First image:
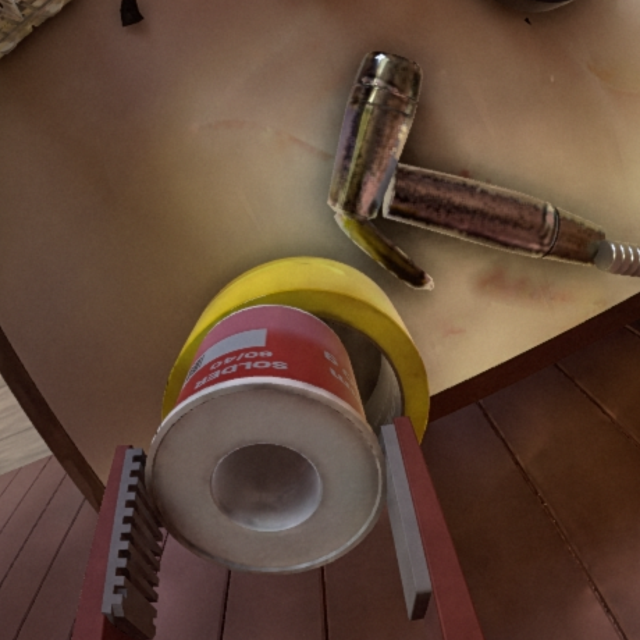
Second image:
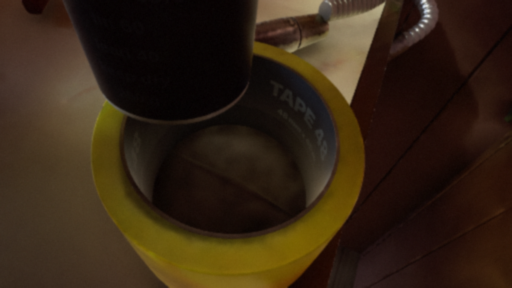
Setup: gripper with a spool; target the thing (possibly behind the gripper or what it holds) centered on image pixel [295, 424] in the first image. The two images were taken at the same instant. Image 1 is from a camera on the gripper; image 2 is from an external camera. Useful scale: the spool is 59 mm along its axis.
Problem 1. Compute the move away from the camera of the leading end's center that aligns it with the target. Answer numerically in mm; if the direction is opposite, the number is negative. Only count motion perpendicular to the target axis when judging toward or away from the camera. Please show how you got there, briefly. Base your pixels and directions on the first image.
The first image: leading end at [272, 380], target at [295, 424]
The second image: leading end at [177, 69], target at [234, 122]
Let g be the gap along the axis, d the offset away from the first image's camera, and s the offset to the right in the first image
s ≈ -8.6 mm
In the first image it looks -14.1 mm out along the axis: 0.5 g + 0.86 d + 0.04 s = -14.1
In the second image it looks 17.9 mm out along the axis: 0.65 g - 0.61 d + 0.45 s = 17.9
Solving: g = 12.0 mm, d = -22.9 mm
Answer: 22.9
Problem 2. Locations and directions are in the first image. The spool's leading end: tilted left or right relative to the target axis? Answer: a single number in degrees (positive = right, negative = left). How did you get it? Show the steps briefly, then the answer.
Leading end at [272, 380]
50 mm back along its center line: [266, 470]
If it were straight, that would be at [262, 470]
The difference has a component of 4.3 px right
At about 4.21 px/mm, that's 4.3 / 4.21 = 1.0 mm
Its tail end leans asin(1.0 / 50) = 1° that way, so its leading end points left
Answer: -1
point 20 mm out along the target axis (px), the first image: [294, 455]
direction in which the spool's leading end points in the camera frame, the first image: [-0.04, -0.29, 0.96]
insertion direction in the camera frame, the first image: [-0.02, -0.29, 0.96]
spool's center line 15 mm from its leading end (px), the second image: [172, 31]
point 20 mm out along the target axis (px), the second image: [235, 80]
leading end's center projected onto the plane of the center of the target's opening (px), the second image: [181, 94]
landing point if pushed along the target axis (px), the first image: [273, 365]
